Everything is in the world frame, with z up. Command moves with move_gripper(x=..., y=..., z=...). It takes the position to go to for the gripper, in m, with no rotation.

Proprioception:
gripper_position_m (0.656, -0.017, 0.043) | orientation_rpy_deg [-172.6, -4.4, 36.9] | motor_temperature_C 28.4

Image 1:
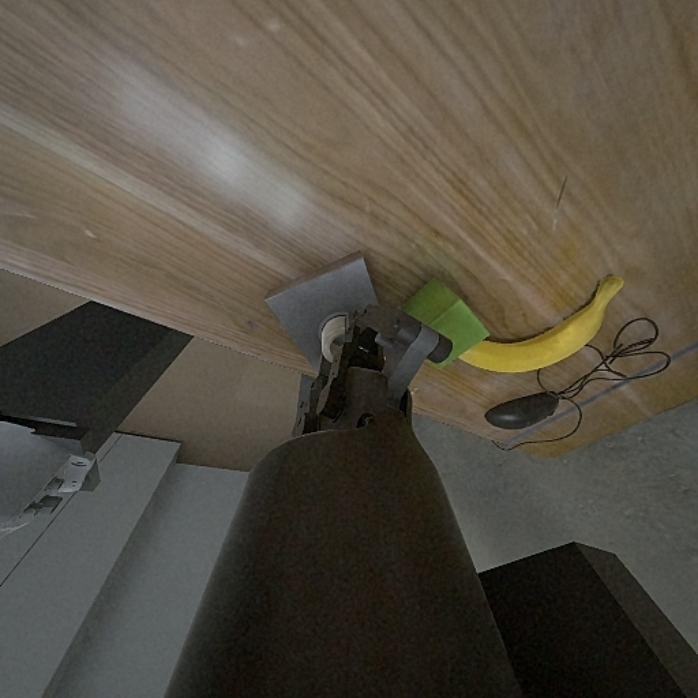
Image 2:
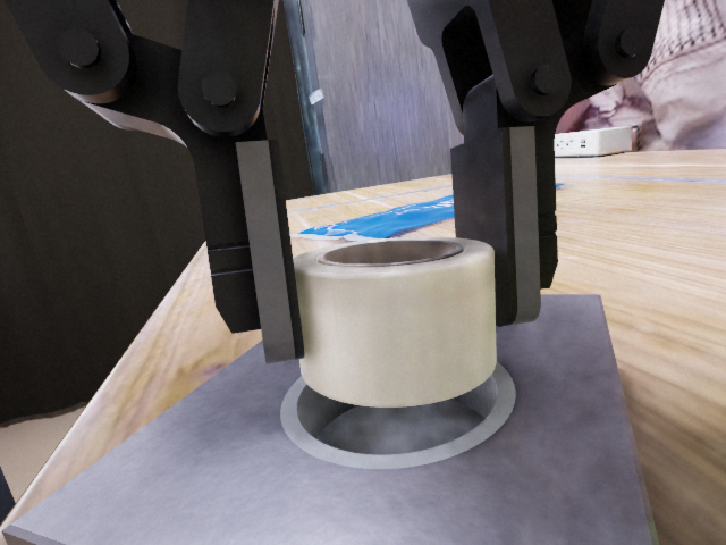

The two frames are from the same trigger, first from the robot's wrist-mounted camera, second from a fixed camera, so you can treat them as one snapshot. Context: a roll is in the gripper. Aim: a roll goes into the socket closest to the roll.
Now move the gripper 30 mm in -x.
move_gripper(x=0.626, y=-0.017, z=0.043)
